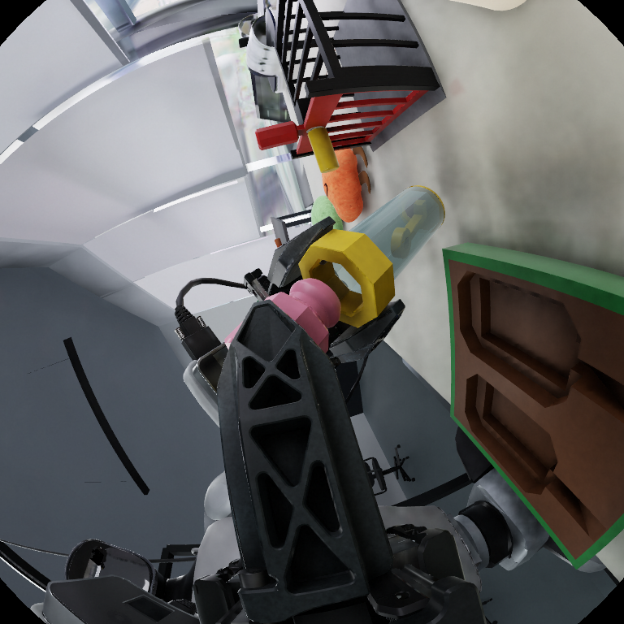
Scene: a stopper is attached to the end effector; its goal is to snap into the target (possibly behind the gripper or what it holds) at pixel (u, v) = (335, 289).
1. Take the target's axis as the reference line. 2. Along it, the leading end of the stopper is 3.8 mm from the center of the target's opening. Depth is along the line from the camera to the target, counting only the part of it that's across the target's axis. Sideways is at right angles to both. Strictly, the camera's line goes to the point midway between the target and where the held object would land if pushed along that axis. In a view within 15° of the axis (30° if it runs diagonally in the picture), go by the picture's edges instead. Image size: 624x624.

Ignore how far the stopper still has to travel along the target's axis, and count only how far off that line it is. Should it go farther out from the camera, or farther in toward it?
Farther in toward the camera, 6 mm.
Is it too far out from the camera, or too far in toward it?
Too far out from the camera, 6 mm.
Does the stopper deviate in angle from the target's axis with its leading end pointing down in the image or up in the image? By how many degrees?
Up, 5 degrees
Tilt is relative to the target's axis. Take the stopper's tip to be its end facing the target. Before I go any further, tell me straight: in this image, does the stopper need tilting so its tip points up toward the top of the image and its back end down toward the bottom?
No
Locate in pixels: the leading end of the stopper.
(320, 297)
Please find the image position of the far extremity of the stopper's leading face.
(311, 306)
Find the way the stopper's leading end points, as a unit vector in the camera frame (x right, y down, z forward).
[0.58, -0.65, 0.49]
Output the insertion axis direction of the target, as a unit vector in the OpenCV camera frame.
[0.65, -0.60, 0.47]
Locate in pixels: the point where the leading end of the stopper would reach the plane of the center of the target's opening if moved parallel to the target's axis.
(327, 291)
